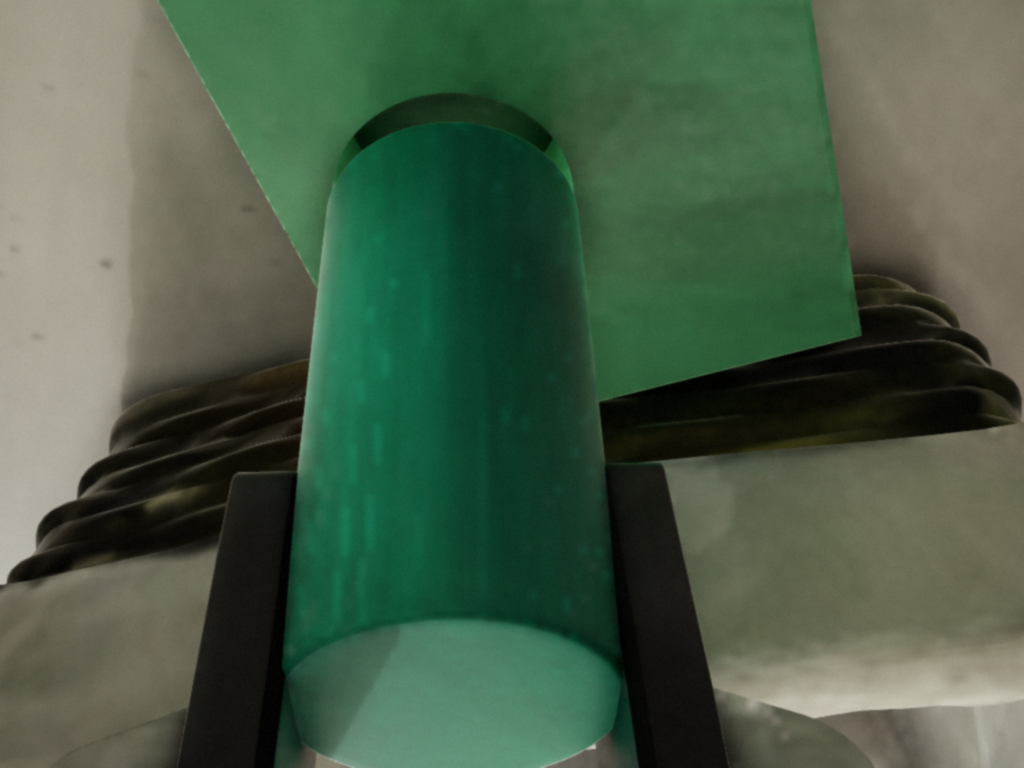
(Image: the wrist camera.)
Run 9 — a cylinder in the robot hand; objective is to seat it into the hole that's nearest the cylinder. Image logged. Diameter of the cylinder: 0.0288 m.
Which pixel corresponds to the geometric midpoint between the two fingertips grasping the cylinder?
[450, 535]
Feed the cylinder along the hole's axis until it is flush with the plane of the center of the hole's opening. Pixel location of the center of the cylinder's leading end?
[453, 169]
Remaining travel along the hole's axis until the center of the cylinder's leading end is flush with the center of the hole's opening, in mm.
11.4 mm
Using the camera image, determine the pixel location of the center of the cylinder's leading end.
[453, 223]
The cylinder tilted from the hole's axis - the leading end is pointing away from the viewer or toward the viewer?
toward
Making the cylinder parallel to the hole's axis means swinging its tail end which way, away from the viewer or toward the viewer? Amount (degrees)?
toward, 5°
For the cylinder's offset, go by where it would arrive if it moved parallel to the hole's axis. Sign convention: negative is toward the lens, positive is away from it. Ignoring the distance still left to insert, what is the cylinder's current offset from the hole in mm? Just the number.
-4.6
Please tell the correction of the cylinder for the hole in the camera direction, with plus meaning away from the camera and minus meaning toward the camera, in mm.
+4.6 mm
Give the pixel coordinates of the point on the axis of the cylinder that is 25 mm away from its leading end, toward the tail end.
[452, 386]
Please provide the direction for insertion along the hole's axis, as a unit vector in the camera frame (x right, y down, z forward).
[-0.04, -0.68, 0.73]
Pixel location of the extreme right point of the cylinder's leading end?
[577, 224]
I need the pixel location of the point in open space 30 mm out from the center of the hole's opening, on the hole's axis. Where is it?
[453, 361]
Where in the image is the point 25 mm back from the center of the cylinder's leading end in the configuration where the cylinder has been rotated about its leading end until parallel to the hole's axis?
[452, 370]
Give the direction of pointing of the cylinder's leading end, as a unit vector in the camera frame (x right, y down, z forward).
[-0.03, -0.74, 0.67]
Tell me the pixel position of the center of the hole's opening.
[453, 200]
